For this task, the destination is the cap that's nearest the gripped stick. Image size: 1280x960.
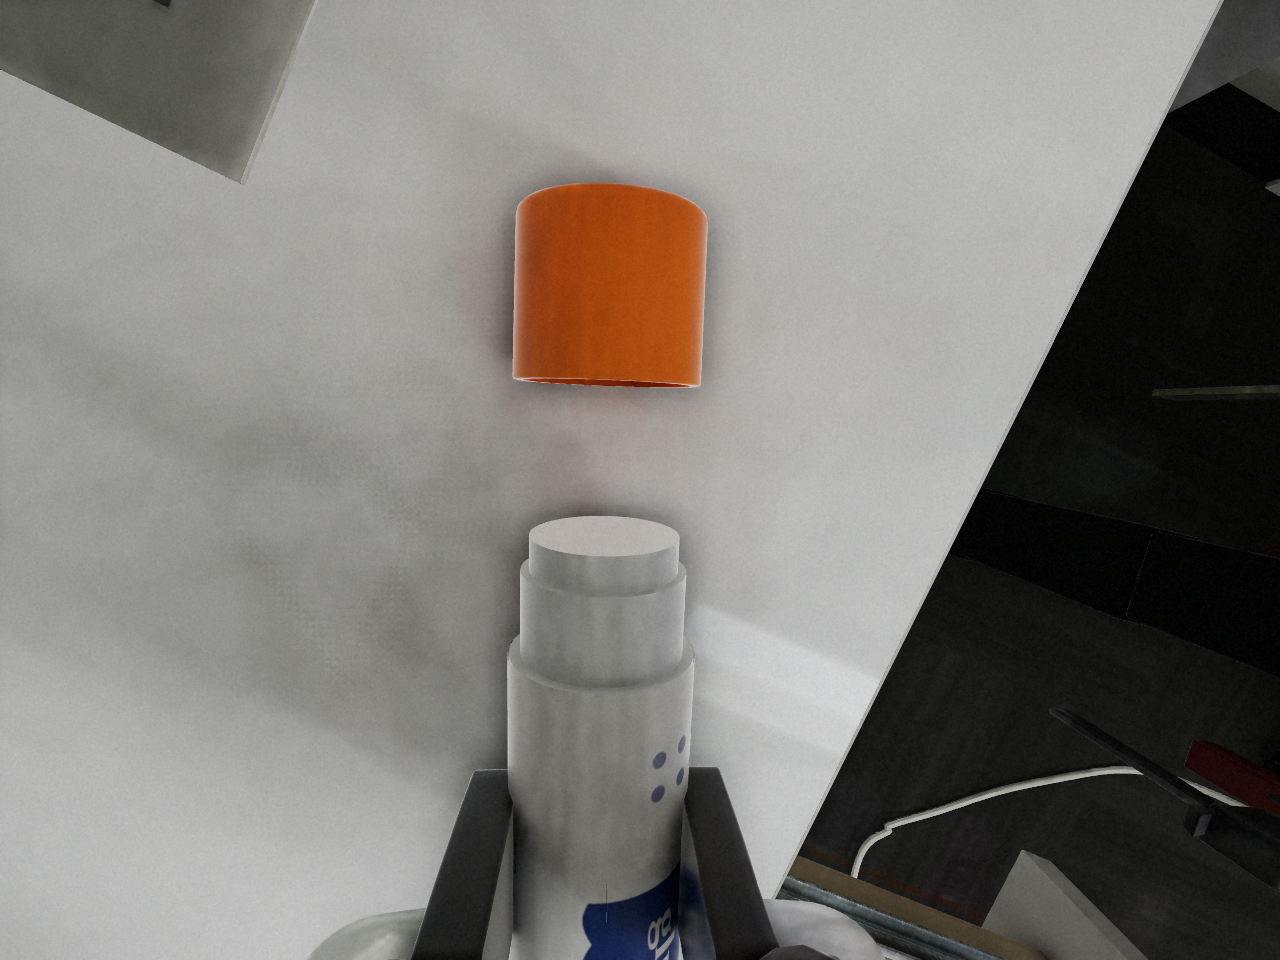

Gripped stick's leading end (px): (604, 533)
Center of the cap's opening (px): (607, 383)
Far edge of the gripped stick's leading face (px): (605, 515)
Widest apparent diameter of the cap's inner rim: 168 px
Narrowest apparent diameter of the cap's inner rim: 6 px
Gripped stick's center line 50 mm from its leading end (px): (597, 845)
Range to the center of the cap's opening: 9.6 cm
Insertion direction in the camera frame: [0.04, -0.99, -0.11]
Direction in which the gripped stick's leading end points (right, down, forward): [0.03, -0.98, -0.18]
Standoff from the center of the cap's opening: 21.3 mm
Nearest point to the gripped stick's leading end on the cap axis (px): (602, 526)
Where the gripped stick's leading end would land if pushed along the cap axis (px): (609, 381)
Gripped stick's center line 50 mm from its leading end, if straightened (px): (594, 862)

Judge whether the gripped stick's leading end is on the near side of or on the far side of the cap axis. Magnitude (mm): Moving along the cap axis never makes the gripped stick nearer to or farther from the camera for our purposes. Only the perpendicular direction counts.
Can't tell exactly from this view: somewhere between 14.0 mm to the near side and 4.0 mm to the far side. A closer look or another angle would help.

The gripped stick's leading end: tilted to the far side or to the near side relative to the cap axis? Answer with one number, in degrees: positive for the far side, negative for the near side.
-4

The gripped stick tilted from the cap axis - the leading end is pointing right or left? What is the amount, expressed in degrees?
0°
